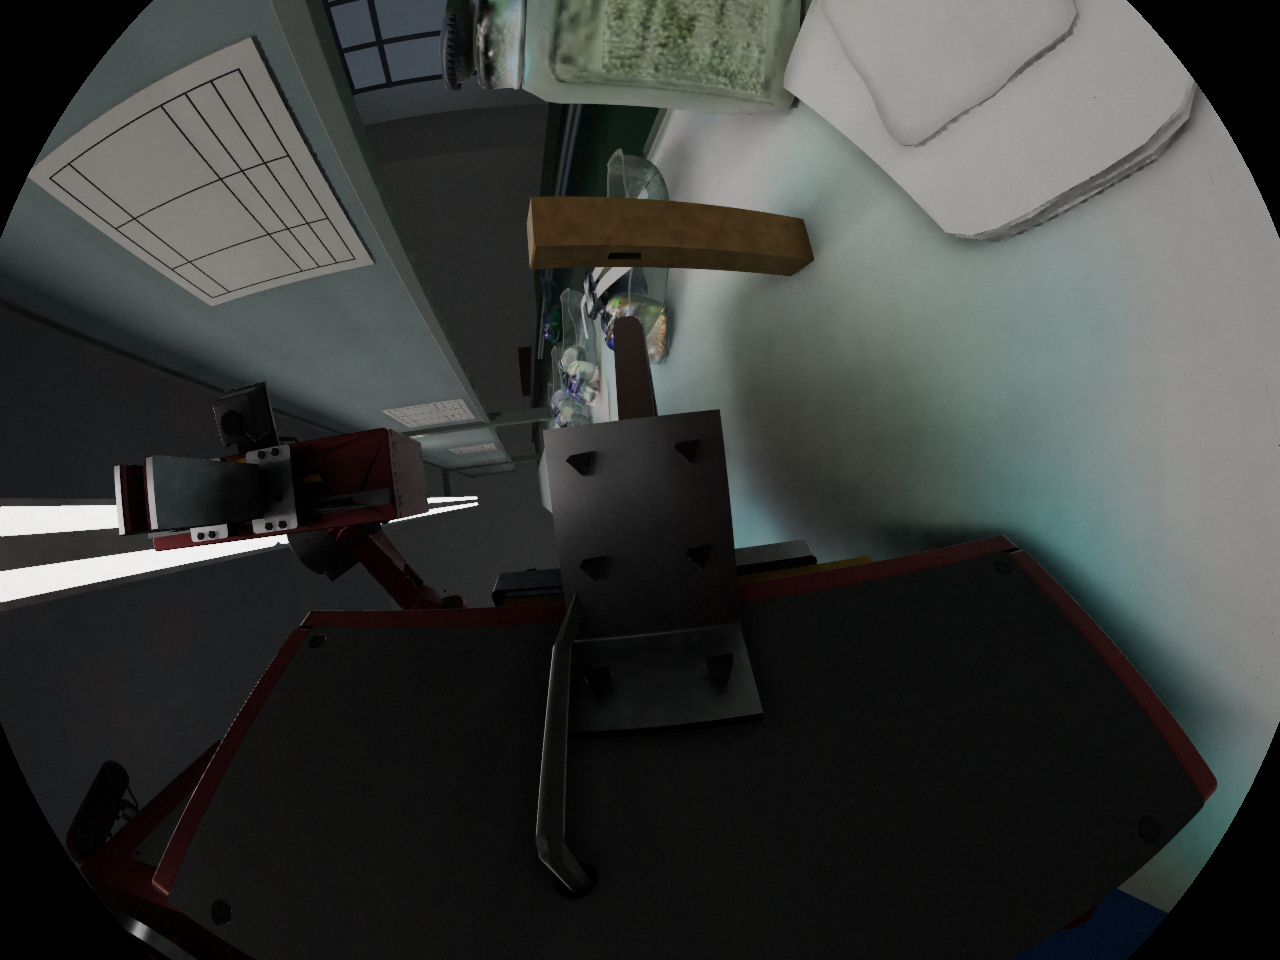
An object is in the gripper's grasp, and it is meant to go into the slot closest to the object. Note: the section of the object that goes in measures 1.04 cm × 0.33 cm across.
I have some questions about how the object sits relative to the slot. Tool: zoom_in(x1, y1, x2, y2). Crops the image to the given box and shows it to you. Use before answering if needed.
zoom_in(530, 230, 740, 440)
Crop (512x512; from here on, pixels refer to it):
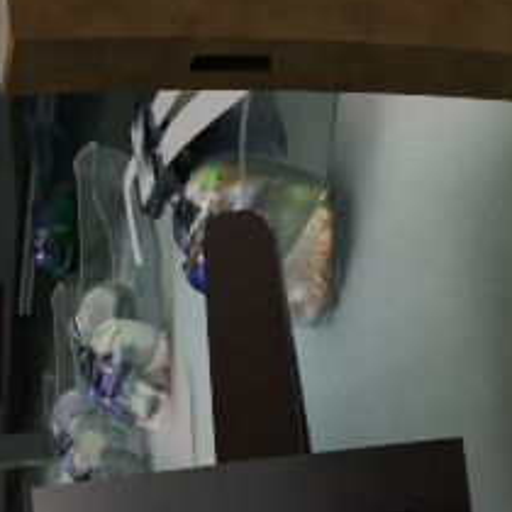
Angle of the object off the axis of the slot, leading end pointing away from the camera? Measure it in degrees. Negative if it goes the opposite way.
-17
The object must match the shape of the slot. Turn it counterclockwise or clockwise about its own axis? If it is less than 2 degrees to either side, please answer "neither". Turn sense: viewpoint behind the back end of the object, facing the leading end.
Clockwise
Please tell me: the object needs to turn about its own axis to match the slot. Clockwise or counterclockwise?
Clockwise
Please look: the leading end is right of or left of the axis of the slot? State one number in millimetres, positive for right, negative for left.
-2
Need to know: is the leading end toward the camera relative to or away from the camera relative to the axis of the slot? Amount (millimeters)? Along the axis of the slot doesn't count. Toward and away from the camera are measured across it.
8 mm away
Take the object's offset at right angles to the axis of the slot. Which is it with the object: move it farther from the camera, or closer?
Move it closer to the camera, 8 mm.
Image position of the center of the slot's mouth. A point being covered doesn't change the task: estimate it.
[235, 63]
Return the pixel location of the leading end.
[237, 210]
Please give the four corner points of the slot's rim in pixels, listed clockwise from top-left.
[195, 54], [283, 56], [272, 72], [186, 71]
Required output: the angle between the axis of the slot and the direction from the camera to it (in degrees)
63
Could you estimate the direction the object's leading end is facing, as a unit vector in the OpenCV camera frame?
[-0.11, -0.95, -0.29]
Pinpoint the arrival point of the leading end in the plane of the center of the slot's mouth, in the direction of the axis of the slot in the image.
[221, 92]
